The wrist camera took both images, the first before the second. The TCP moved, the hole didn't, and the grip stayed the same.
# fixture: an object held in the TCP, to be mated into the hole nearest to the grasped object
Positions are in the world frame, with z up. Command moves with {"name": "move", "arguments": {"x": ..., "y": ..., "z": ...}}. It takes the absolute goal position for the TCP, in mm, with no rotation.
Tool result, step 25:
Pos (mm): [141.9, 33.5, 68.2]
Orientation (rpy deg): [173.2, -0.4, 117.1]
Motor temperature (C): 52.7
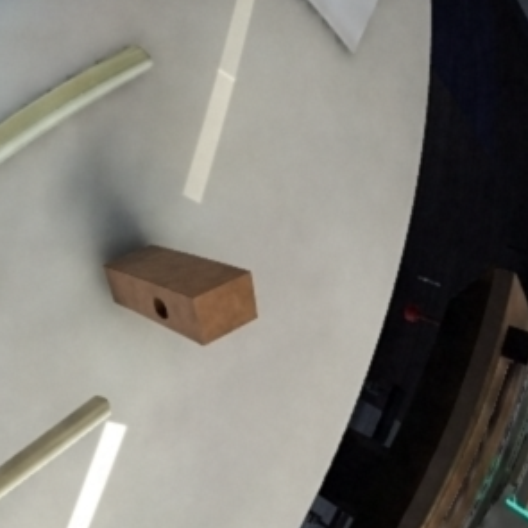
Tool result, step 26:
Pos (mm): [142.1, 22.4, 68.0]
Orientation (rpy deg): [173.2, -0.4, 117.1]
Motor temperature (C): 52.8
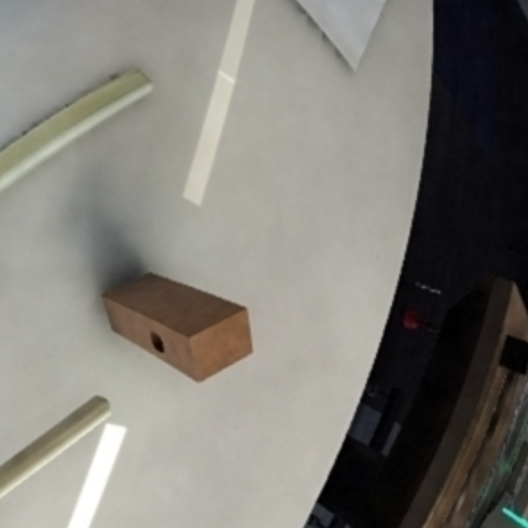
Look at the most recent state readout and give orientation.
[173.2, -0.4, 117.1]
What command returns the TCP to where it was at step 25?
{"name": "move", "arguments": {"x": 141.9, "y": 33.5, "z": 68.2}}
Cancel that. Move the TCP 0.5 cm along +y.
{"name": "move", "arguments": {"x": 142.1, "y": 27.4, "z": 68.0}}
